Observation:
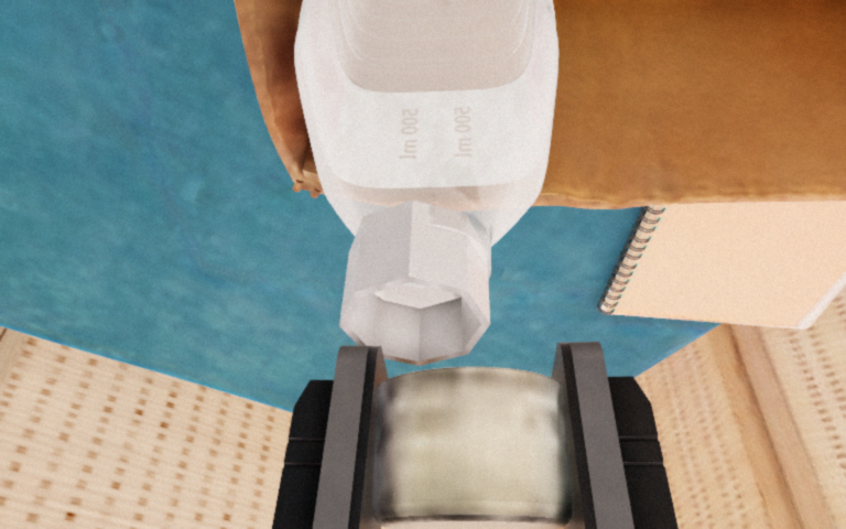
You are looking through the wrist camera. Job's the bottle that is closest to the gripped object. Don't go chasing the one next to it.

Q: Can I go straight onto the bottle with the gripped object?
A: Not yet. Swing the gripped object's back end 16 deg toward the camera, pivoting on its leading end. Move the gripped object 9.4 mm left and 5.6 mm toward the camera. Then slide it straight on.
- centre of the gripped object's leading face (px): [468, 393]
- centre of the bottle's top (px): [414, 325]
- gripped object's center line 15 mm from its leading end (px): [470, 485]
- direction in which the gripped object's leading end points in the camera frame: [0.01, -0.90, 0.43]
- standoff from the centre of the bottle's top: 10.2 mm
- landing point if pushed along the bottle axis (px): [467, 343]
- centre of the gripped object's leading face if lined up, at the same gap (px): [412, 375]
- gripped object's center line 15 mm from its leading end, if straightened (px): [471, 477]
